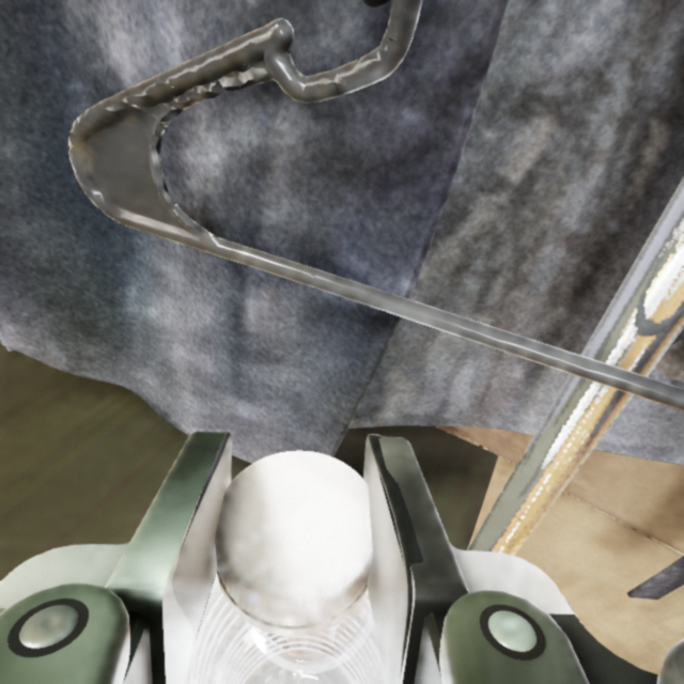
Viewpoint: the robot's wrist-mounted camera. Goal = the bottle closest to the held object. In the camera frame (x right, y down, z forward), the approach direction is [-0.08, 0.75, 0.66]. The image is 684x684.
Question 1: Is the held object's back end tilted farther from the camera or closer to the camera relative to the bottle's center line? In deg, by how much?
5° farther
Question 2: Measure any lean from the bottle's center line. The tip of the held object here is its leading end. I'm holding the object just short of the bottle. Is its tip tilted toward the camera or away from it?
Toward the camera.
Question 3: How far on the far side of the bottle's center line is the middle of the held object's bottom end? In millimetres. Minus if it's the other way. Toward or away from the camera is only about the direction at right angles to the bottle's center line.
-2.1
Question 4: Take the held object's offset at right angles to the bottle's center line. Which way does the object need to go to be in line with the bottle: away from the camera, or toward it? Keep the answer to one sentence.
It needs to go away from the camera.
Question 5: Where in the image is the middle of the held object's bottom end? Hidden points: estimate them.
(297, 550)
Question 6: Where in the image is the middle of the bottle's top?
(313, 569)
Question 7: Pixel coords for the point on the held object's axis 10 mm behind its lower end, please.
(298, 518)
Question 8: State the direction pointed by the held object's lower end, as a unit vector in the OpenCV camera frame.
[-0.08, 0.80, 0.59]
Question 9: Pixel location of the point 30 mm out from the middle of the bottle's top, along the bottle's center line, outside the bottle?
(322, 490)
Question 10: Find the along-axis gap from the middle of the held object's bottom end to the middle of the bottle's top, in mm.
12.9
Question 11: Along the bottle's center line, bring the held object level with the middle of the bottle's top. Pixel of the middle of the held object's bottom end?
(295, 579)
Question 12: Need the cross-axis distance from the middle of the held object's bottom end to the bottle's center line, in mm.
4.1
